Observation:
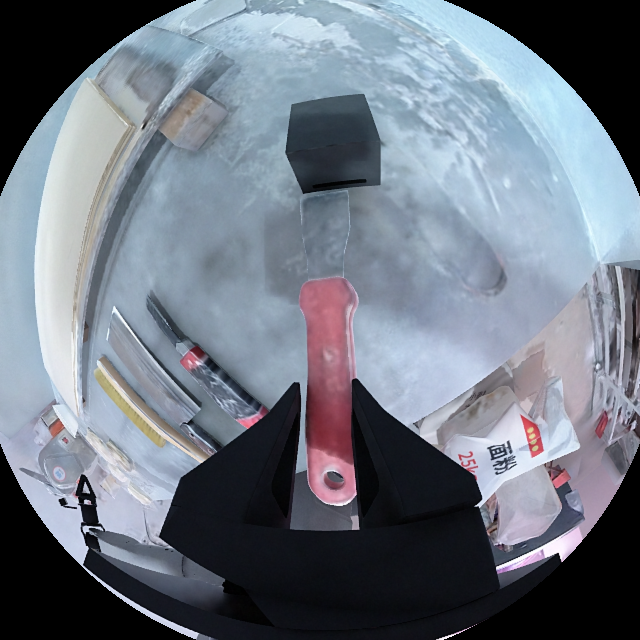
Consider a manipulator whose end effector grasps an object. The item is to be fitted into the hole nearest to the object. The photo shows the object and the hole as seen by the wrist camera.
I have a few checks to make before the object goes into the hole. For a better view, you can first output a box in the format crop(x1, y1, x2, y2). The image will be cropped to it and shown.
crop(200, 170, 430, 400)
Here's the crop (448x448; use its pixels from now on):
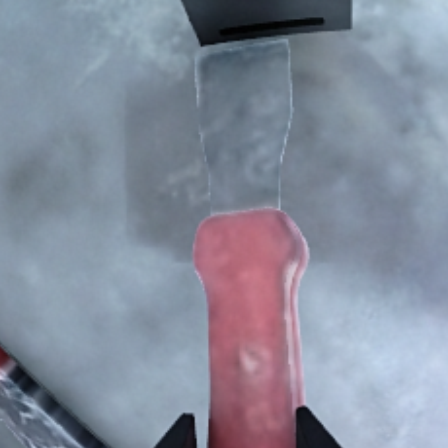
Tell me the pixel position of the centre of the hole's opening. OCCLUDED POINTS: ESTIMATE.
[271, 25]
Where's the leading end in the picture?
[240, 47]
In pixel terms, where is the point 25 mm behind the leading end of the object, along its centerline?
[243, 115]
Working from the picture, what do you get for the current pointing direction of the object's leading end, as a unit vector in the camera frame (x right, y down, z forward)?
[-0.03, -0.99, 0.15]
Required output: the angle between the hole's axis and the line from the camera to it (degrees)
46.3
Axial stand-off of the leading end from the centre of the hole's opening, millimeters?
3.1 mm
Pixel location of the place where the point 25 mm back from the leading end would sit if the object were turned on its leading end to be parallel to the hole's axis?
[242, 113]
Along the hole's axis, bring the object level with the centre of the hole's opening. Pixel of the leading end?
[240, 39]
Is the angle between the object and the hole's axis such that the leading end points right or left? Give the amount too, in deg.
0.6° left
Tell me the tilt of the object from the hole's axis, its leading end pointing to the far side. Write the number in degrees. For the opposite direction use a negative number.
-2.5
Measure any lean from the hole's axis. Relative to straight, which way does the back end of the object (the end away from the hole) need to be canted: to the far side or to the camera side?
Camera side
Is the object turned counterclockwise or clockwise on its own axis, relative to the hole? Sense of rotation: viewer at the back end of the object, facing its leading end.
counterclockwise
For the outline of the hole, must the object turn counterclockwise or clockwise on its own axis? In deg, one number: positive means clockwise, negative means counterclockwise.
6.5
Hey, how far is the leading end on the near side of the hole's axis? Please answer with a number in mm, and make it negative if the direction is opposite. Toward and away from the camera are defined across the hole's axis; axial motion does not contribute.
-5.8
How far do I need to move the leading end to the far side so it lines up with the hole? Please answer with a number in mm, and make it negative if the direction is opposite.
-5.8
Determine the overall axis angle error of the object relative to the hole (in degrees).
2.6
